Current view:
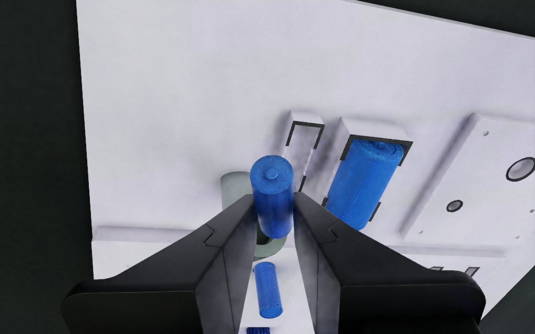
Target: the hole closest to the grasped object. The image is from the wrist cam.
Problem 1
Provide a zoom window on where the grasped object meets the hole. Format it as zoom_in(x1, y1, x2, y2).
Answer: zoom_in(230, 150, 380, 300)
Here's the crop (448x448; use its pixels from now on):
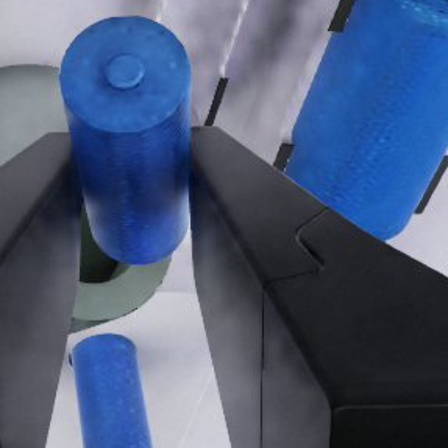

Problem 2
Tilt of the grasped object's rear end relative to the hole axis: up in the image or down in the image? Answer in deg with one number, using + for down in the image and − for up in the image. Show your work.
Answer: Leading end at [139, 218]
50 mm back along its center line: [121, 71]
If it were straight, that would be at [265, 141]
The difference has a component of 68.4 px up in the image
At about 8.9 px/mm, that's 68.4 / 8.9 = 7.7 mm
Its rear end leans asin(7.7 / 50) = 9° that way, so its leading end points down in the image
Final answer: -9

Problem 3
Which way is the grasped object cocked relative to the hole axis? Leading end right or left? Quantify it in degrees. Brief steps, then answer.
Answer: Leading end at [139, 218]
50 mm back along its center line: [121, 71]
If it were straight, that would be at [265, 141]
The difference has a component of 134.2 px left
At about 8.82 px/mm, that's 134.2 / 8.82 = 15.2 mm
Its rear end leans asin(15.2 / 50) = 18° that way, so its leading end points right
Final answer: right, 18 degrees

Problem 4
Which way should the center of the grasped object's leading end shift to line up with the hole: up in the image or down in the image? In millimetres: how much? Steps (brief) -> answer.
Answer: Leading end at [139, 218], hole at [92, 234]
Gap along the axis ≈ 19.1 mm
Pushed straight in, it lands at [107, 238]
Its miss has a component of 2.8 px down in the image
Scale that way ≈ 6.16 px/mm
Offset = 2.8 / 6.16 = 0.5 mm
Final answer: up, 0.5 mm

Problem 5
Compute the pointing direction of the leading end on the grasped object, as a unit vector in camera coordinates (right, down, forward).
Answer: [0.06, 0.45, 0.89]

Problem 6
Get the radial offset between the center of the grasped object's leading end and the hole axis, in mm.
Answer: 2.5 mm
